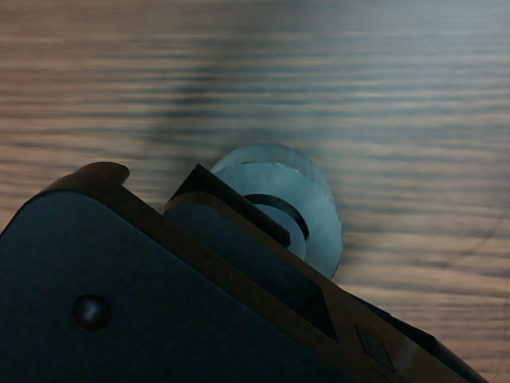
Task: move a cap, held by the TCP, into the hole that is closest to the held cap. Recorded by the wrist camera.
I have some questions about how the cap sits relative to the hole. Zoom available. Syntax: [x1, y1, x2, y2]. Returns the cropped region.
[110, 120, 310, 320]
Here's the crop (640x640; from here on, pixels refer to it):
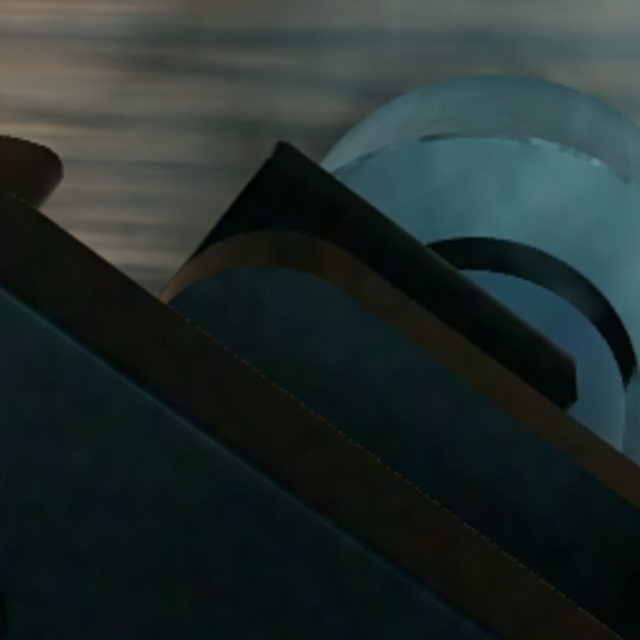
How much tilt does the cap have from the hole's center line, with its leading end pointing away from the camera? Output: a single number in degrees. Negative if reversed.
-12
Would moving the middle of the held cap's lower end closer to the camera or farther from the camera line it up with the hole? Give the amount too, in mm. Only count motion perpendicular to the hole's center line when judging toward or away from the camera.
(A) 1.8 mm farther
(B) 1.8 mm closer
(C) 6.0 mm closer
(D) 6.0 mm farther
A
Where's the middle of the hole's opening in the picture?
(478, 392)
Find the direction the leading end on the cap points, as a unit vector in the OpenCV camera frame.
[0.13, -0.46, 0.88]
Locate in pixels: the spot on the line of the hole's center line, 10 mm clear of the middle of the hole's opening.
(471, 426)
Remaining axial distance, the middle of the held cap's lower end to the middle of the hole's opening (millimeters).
6.3 mm
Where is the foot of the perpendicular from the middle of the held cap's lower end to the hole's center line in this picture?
(474, 413)
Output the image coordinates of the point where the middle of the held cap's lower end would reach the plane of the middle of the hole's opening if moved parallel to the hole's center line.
(480, 378)
